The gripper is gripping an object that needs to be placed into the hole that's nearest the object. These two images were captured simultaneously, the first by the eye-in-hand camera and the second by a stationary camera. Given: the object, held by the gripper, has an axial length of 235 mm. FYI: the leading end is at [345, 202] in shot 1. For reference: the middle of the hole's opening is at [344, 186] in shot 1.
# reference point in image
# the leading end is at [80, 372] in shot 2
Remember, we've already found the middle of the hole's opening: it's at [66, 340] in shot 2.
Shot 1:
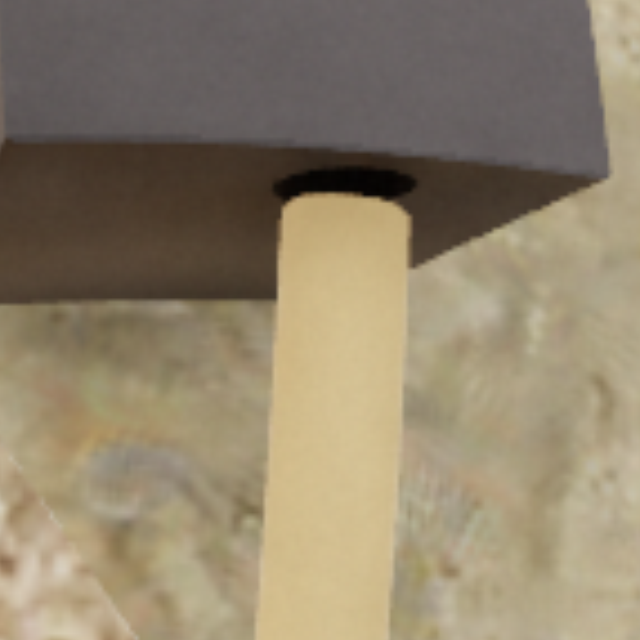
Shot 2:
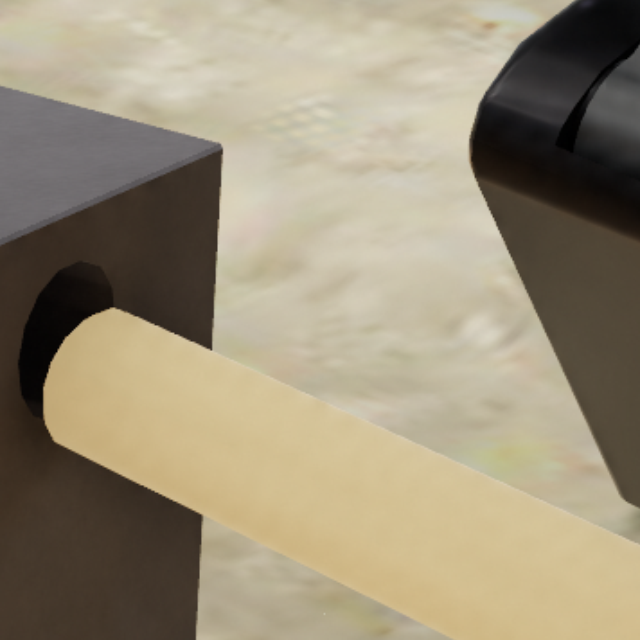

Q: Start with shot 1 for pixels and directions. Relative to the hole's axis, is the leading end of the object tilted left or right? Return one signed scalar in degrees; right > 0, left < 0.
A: +5
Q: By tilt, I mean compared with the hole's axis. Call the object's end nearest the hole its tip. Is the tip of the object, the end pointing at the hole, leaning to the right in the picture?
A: Yes
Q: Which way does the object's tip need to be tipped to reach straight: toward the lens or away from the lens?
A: Away from the lens, by 5°.
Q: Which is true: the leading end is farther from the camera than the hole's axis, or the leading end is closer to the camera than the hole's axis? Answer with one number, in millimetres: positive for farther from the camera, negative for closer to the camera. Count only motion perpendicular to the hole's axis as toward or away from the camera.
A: +3.7
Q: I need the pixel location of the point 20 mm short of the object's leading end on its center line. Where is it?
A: [344, 376]
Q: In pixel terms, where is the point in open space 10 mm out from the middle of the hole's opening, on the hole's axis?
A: [351, 273]
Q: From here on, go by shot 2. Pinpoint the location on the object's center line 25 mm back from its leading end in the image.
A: [295, 467]
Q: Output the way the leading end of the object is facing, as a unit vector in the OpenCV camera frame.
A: [-0.80, -0.33, 0.50]
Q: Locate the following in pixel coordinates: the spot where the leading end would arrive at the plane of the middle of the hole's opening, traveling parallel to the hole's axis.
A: [73, 370]
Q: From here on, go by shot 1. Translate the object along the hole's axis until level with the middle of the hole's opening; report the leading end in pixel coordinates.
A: [344, 195]
